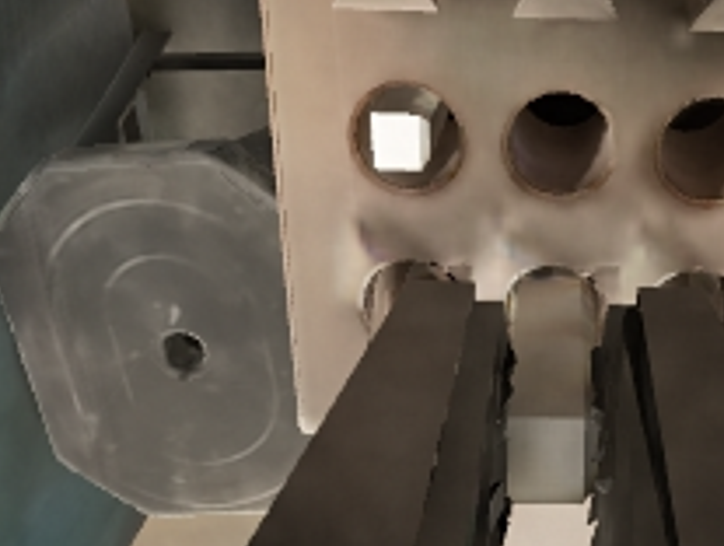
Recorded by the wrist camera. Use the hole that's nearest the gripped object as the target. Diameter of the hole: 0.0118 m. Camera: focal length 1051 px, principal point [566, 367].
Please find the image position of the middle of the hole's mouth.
[560, 146]
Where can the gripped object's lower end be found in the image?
[556, 308]
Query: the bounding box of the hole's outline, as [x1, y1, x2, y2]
[506, 92, 613, 198]
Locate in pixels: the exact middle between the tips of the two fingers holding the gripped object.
[552, 398]
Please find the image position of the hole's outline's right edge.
[614, 149]
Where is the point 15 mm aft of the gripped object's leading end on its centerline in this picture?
[553, 382]
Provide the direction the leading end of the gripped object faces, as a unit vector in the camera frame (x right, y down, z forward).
[0.00, -0.40, 0.91]
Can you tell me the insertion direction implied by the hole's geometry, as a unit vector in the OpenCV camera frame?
[0.01, -0.48, 0.88]
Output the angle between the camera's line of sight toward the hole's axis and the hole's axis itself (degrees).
17 degrees
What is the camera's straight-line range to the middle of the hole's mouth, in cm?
11.9 cm
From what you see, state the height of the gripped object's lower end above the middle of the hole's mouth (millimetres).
33 mm
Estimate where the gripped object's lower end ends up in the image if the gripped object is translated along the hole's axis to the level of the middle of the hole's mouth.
[561, 181]
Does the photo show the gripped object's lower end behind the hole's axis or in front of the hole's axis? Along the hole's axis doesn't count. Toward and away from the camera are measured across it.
behind
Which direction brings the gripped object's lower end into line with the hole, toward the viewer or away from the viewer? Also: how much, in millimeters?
toward, 4 mm
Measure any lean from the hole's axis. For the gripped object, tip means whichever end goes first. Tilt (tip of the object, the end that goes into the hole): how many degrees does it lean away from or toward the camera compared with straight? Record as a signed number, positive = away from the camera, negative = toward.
5°
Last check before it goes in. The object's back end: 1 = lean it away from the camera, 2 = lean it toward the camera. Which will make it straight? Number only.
1
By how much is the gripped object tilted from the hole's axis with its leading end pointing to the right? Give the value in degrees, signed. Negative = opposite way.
0
